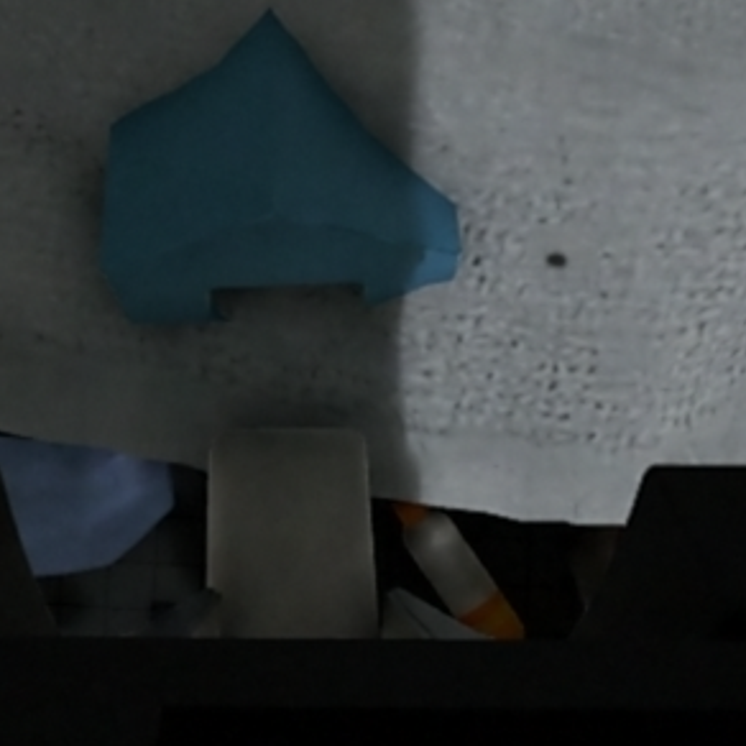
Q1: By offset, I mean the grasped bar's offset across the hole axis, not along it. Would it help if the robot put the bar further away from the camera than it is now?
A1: No

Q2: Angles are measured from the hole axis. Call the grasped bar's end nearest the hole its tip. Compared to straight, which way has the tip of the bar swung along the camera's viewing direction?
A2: Away from the camera

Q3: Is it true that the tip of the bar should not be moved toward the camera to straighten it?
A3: No
